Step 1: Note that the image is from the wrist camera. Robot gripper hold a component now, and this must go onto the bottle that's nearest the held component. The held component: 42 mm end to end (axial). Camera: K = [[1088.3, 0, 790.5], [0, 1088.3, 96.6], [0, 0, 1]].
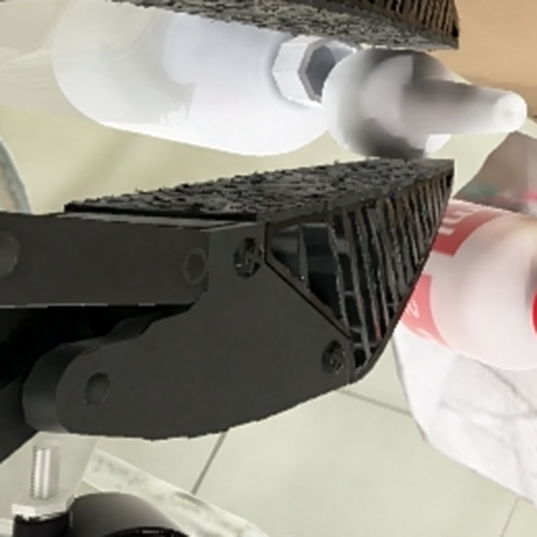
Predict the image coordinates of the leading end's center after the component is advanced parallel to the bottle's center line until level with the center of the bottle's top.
(315, 96)
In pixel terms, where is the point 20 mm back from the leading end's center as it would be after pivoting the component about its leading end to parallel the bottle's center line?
(430, 108)
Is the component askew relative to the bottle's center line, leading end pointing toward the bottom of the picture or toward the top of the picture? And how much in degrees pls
1° down
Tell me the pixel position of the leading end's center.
(371, 102)
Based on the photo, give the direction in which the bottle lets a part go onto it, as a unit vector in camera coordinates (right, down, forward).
[-0.74, -0.05, 0.67]
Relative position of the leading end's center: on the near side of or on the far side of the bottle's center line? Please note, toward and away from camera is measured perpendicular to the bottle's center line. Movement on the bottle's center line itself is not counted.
Near side
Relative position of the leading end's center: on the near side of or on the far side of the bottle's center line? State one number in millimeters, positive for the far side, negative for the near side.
-3.3
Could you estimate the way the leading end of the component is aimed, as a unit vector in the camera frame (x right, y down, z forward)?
[-0.76, -0.03, 0.65]
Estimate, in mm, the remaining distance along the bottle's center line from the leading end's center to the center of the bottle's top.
22.0 mm
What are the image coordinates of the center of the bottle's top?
(335, 71)
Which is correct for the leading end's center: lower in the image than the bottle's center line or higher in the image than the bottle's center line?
Lower
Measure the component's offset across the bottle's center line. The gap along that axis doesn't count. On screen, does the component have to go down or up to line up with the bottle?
Up
